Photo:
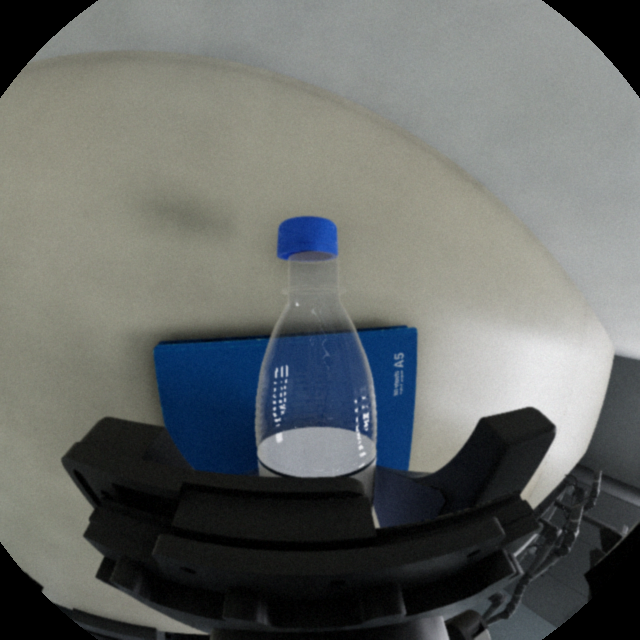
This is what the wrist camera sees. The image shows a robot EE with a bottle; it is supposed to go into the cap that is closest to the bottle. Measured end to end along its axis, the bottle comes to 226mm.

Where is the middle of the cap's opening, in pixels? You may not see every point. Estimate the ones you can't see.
(307, 256)
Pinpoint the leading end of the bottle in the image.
(313, 258)
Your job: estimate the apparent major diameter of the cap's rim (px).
50 px
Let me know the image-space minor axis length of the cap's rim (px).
10 px
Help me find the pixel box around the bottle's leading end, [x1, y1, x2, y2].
[288, 251, 338, 264]
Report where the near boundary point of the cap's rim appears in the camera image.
(307, 251)
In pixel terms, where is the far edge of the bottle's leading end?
(313, 264)
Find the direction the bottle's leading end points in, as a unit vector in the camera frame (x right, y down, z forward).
[-0.02, -1.00, 0.03]
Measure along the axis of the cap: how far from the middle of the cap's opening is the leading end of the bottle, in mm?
1.5 mm
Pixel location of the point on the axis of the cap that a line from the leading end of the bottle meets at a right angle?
(307, 259)
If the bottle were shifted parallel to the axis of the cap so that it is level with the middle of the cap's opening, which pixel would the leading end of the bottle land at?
(313, 255)
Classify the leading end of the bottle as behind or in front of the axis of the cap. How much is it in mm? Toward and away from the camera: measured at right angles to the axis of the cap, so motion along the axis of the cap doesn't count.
Hard to tell from this view: somewhere between 12.0 mm in front and 0.0 mm. I'd look again from closer, or from another side.
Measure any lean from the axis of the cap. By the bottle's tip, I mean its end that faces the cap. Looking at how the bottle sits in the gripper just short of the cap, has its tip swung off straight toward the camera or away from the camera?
Its tip has swung 4° away from the camera.
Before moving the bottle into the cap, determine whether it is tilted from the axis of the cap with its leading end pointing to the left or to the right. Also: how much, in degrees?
left, 1 degree
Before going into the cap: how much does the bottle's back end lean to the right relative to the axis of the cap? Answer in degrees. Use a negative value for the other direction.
1
